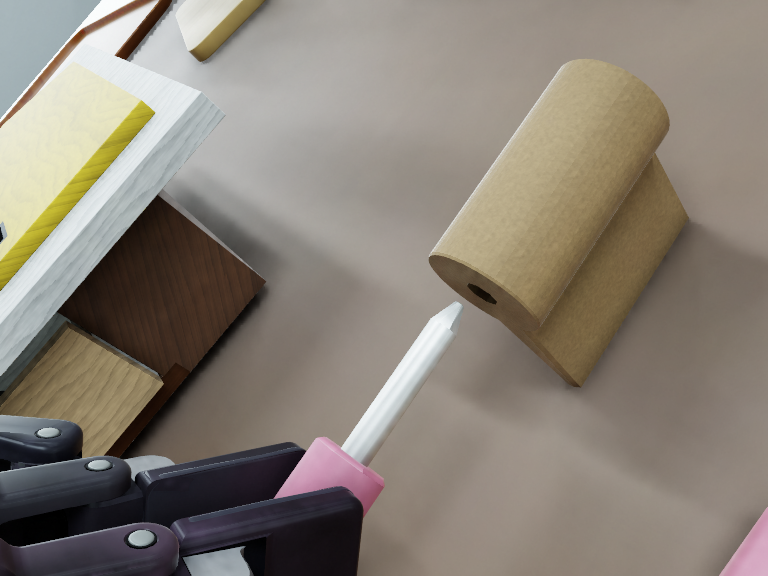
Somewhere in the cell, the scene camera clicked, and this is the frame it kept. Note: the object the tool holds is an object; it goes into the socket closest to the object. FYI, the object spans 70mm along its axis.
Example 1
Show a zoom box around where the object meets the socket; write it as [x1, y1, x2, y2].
[340, 240, 550, 450]
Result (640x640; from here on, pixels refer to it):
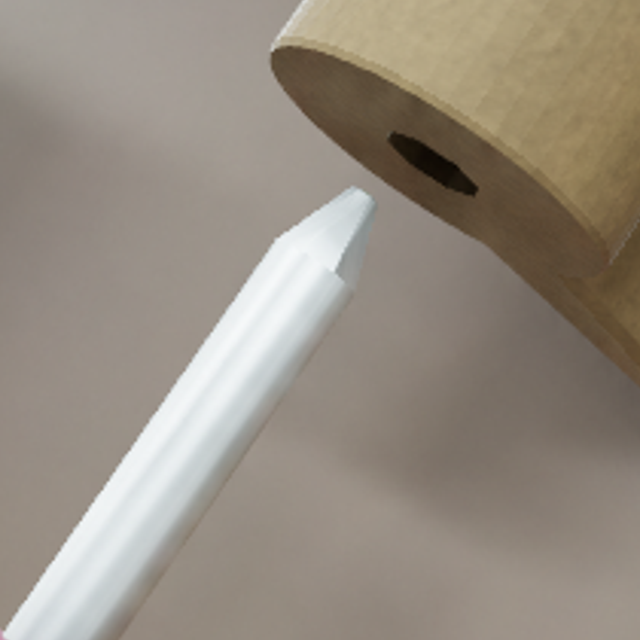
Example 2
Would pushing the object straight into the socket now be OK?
No. Move the object 2.8 mm right. Then push it straight in.
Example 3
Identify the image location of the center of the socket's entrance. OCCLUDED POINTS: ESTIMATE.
[432, 164]
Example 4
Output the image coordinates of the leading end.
[366, 194]
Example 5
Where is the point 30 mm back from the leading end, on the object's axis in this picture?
[139, 523]
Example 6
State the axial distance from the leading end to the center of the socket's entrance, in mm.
4.9 mm
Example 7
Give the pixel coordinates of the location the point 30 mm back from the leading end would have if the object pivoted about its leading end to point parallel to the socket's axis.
[140, 524]
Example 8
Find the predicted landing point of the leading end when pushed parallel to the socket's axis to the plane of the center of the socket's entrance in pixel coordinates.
[401, 142]
